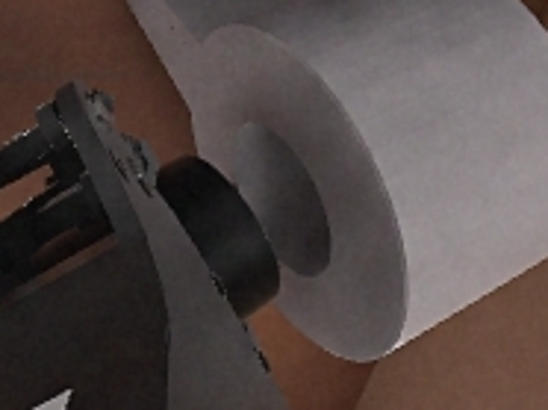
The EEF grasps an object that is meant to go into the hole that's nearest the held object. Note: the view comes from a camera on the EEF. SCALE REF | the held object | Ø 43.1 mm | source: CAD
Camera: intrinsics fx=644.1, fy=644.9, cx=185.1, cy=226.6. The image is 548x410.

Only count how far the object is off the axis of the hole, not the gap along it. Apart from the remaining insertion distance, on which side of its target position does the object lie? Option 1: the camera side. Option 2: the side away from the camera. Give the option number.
1

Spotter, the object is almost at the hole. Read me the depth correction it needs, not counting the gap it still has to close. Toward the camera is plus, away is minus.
-2.9 mm

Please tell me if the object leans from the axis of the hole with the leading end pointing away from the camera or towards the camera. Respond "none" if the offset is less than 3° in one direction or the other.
none

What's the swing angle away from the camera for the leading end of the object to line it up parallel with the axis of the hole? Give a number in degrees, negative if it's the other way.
0

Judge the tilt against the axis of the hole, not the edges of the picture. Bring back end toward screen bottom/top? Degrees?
Toward screen top, 7°

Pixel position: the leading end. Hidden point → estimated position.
(224, 227)

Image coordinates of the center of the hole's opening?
(277, 201)

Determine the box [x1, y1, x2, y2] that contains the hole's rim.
[232, 122, 331, 277]

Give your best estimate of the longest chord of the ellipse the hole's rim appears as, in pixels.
168

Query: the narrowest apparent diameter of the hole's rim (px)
73

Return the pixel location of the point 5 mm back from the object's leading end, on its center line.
(208, 238)

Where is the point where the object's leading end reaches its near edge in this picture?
(255, 212)

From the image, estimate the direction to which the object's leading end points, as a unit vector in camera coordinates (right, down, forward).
[0.80, -0.52, 0.30]

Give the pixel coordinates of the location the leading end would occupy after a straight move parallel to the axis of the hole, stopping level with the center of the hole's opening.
(282, 200)

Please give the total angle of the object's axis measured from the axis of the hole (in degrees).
7
